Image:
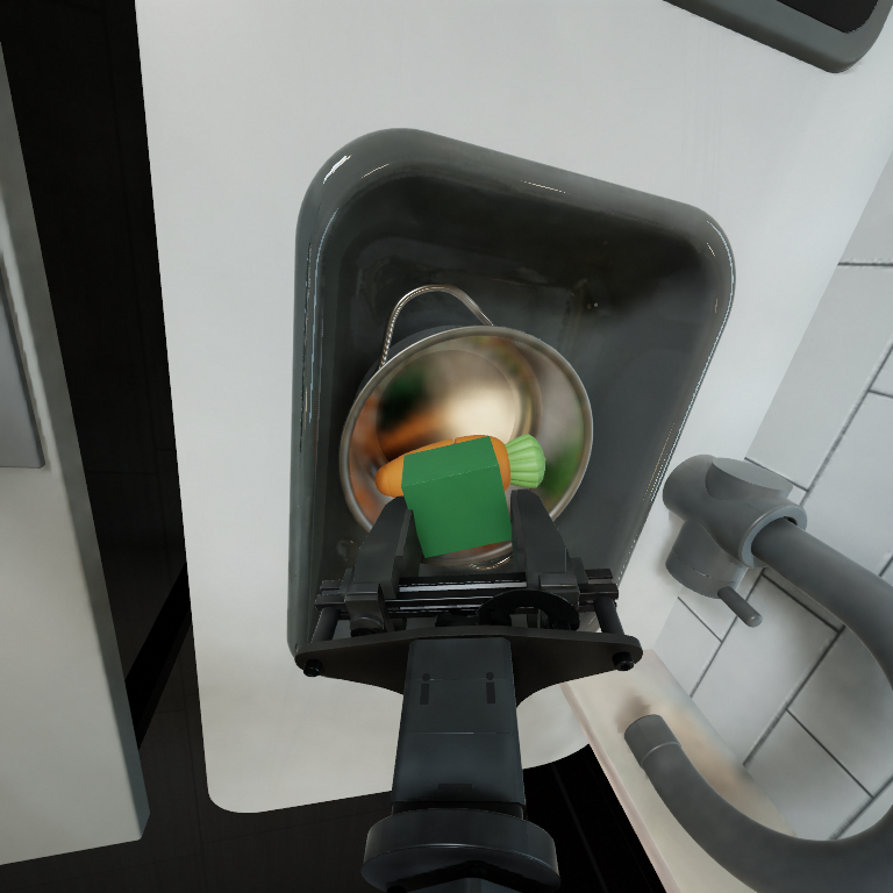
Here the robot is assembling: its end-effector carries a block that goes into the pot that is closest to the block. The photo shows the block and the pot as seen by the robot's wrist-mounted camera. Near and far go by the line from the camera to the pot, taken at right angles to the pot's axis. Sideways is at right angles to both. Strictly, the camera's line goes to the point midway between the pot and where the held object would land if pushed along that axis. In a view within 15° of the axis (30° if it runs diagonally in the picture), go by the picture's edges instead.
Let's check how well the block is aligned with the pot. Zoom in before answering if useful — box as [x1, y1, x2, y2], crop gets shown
[180, 190, 640, 650]
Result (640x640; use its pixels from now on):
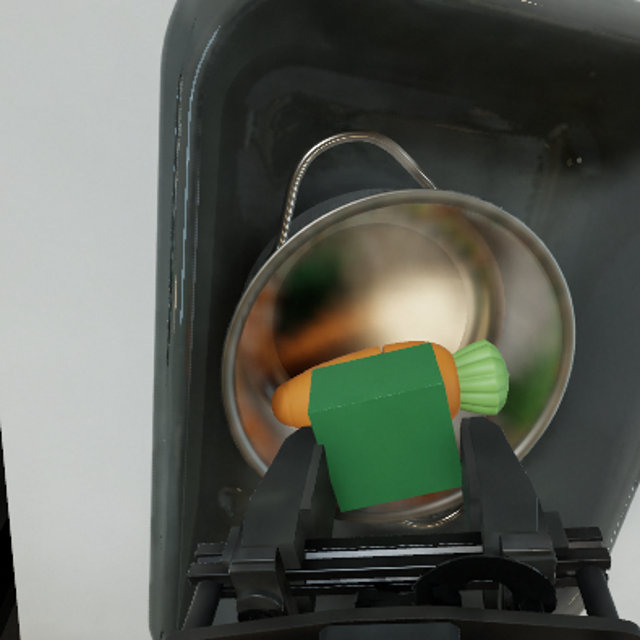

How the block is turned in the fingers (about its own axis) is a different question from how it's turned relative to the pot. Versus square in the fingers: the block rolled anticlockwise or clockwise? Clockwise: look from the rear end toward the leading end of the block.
anticlockwise

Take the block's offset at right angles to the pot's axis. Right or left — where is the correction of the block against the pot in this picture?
Right

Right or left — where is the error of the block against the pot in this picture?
Left

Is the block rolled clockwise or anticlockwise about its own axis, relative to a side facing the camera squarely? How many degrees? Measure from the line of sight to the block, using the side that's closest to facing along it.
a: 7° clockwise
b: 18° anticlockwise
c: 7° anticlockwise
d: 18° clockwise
c
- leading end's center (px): (383, 404)
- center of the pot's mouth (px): (410, 377)
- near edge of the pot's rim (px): (323, 227)
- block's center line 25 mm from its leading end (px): (389, 449)
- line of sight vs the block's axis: 32°
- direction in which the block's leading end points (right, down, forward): [-0.05, -0.45, 0.89]
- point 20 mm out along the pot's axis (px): (429, 406)
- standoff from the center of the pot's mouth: 4.3 mm
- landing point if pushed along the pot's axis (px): (380, 397)
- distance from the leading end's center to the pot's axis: 11.9 mm
